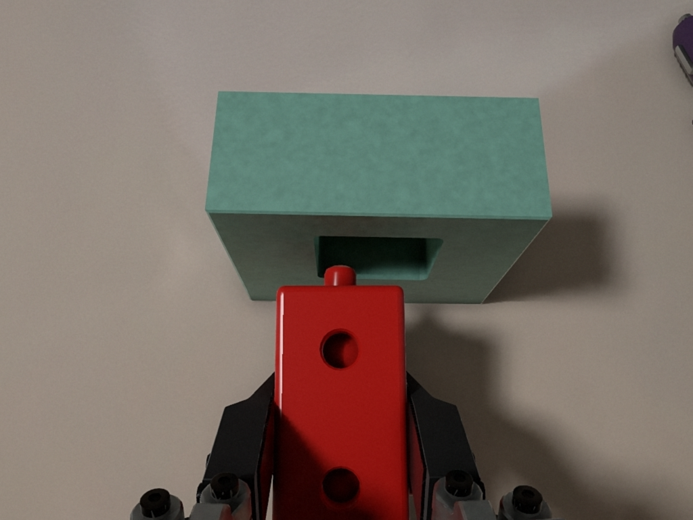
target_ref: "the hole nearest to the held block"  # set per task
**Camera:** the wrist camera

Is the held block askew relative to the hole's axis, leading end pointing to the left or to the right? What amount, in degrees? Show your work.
Leading end at [340, 266]
50 mm back along its center line: [340, 438]
If it were straight, that would be at [336, 438]
The difference has a component of 3.6 px to the right
At about 3.57 px/mm, that's 3.6 / 3.57 = 1.0 mm
Its rear end leans asin(1.0 / 50) = 1° that way, so its leading end points to the left
Answer: left, 1 deg
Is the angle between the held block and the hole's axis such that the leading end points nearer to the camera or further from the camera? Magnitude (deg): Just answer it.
nearer, 9 deg
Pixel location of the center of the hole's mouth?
[375, 260]
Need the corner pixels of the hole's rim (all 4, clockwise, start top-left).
[313, 235], [444, 238], [426, 280], [317, 278]
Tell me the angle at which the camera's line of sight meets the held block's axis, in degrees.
79 deg
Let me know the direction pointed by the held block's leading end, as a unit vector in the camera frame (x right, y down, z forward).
[0.00, -0.98, 0.20]
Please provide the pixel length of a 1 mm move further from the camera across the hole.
1.1
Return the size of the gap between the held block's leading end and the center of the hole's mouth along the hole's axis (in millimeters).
3.6 mm
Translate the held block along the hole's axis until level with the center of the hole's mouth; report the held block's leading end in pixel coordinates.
[340, 255]
